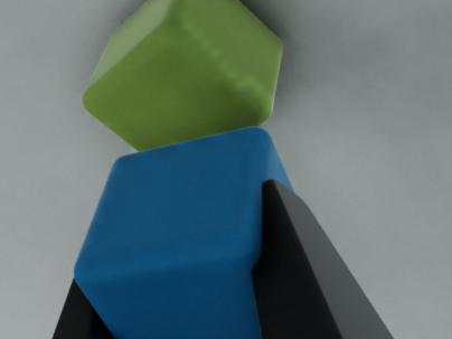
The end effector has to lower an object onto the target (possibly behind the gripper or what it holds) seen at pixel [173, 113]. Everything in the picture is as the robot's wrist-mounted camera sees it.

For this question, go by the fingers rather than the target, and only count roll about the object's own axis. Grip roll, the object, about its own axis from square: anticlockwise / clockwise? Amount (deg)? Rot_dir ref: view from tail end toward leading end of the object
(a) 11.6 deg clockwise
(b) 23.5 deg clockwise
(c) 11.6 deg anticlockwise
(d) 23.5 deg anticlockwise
a
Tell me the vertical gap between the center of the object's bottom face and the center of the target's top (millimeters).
18.3 mm
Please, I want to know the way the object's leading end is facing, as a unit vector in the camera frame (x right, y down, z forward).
[0.10, -0.61, 0.79]
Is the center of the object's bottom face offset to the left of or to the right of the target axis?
right
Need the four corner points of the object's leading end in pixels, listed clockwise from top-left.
(112, 152), (265, 117), (316, 235), (175, 261)
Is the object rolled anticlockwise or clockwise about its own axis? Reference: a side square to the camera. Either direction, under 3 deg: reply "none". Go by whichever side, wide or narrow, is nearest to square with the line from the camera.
anticlockwise
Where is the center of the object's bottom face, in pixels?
(216, 194)
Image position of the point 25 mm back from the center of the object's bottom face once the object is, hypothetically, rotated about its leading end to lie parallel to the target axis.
(189, 315)
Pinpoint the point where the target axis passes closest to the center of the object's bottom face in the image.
(151, 180)
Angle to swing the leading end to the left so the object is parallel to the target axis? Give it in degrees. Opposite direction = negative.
-0.7
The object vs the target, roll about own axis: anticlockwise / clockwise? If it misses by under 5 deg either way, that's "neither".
clockwise
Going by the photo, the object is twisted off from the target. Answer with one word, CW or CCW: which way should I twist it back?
CCW
